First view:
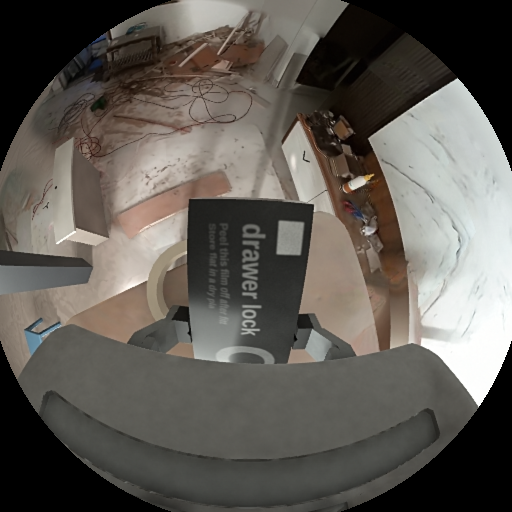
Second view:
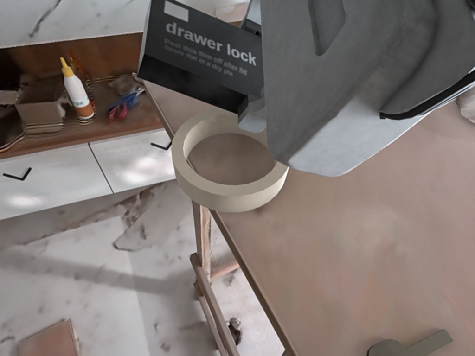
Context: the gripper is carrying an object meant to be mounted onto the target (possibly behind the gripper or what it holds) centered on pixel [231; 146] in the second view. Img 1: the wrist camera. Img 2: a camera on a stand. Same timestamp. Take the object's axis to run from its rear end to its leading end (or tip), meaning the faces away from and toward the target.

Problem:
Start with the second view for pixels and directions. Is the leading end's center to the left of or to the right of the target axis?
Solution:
right
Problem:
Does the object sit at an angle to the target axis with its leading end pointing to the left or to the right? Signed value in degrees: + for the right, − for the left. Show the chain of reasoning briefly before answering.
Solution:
Leading end at [243, 85]
10 mm back along its center line: [249, 76]
If it were straight, that would be at [243, 73]
The difference has a component of 6.0 px to the right
At about 1.41 px/mm, that's 6.0 / 1.41 = 4.3 mm
Its rear end leans asin(4.3 / 10) = 25° that way, so its leading end points to the left
=> -25
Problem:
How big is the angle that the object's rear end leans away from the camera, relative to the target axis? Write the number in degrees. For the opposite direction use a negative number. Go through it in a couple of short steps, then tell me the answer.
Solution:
Leading end at [243, 85]
10 mm back along its center line: [249, 76]
If it were straight, that would be at [243, 73]
The difference has a component of 1.2 px nearer to the camera
At about 0.83 px/mm, that's 1.2 / 0.83 = 1.4 mm
Its rear end leans asin(1.4 / 10) = 8° that way, so its leading end points further from the camera
=> -8
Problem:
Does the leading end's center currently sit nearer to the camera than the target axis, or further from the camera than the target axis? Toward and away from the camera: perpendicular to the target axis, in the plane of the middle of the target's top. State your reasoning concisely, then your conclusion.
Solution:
Leading end at [243, 85], target at [231, 146]
Gap along the axis ≈ 34.9 mm
Pushed straight on, it lands at [240, 121]
Its miss has a component of 25.5 px further from the camera
Scale that way ≈ 0.89 px/mm
Offset = 25.5 / 0.89 = 28.7 mm
=> further
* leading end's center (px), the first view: [240, 314]
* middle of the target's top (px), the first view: [199, 294]
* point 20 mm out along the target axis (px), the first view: [198, 298]
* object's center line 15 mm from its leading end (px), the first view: [239, 329]
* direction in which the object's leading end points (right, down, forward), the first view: [-0.03, -0.35, 0.94]
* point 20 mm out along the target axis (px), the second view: [232, 127]
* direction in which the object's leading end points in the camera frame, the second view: [-0.46, 0.39, 0.79]
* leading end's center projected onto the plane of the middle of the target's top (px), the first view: [233, 304]
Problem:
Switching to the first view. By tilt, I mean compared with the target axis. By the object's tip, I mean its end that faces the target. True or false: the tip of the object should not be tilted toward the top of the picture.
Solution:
True
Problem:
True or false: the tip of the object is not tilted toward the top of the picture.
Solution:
False
